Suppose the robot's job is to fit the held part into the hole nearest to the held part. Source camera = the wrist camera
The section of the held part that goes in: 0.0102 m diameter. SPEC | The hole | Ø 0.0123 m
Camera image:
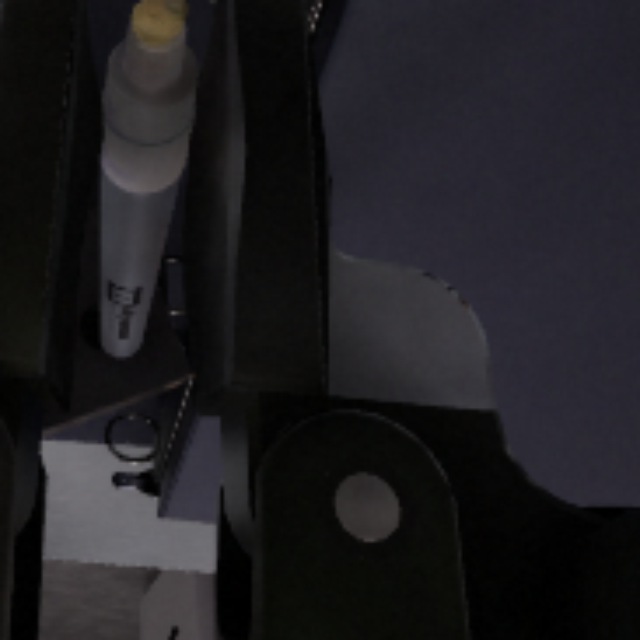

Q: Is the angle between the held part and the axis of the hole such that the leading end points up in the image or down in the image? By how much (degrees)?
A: 2° down

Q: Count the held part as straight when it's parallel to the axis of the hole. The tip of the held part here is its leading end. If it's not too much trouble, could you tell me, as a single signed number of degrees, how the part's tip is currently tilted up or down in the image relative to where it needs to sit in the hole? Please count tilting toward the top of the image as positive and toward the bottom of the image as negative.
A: -2°

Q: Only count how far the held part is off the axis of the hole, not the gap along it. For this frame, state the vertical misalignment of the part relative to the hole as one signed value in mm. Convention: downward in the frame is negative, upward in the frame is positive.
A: -3.0 mm

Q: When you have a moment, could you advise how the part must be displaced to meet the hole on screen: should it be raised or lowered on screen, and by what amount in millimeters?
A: Raised, 3.0 mm

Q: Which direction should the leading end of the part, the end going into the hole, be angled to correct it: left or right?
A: left

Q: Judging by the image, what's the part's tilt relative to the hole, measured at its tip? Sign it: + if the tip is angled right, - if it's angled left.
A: 5°
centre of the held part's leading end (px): (121, 337)
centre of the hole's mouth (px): (104, 326)
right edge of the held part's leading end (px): (141, 337)
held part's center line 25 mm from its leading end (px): (124, 311)
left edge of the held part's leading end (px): (100, 337)
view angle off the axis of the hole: 13°

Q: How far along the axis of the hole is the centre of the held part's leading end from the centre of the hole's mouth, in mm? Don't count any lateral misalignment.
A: Hard to tell when looking along the axis: roughly 0 to 12 mm. A side view would settle it.
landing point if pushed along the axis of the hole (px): (120, 338)
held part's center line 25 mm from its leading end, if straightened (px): (134, 315)
